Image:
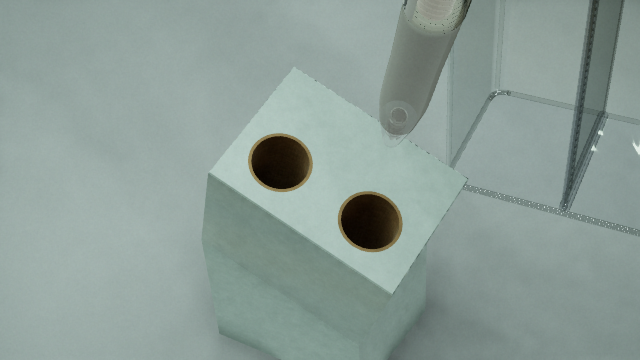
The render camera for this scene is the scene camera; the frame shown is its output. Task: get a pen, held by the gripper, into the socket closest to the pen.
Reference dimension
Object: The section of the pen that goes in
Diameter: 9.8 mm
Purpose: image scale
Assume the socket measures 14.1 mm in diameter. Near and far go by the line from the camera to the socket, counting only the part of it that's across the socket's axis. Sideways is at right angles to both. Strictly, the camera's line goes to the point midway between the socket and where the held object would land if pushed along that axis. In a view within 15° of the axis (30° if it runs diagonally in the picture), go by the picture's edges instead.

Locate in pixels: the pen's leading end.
(390, 140)
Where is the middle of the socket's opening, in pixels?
(370, 221)
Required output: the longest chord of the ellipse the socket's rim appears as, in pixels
59
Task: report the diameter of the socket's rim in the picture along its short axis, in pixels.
54
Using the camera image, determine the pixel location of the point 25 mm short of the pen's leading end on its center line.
(407, 90)
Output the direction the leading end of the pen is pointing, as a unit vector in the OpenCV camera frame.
[-0.06, 0.35, 0.93]
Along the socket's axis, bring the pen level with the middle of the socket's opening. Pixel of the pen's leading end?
(366, 194)
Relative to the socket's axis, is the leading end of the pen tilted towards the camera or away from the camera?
Away
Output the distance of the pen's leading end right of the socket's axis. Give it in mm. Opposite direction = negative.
-3.7
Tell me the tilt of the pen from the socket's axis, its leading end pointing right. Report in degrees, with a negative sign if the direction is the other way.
3
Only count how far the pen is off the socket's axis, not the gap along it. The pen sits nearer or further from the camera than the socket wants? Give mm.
Further, 6.0 mm.
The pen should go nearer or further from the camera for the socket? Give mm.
Nearer, 6.0 mm.
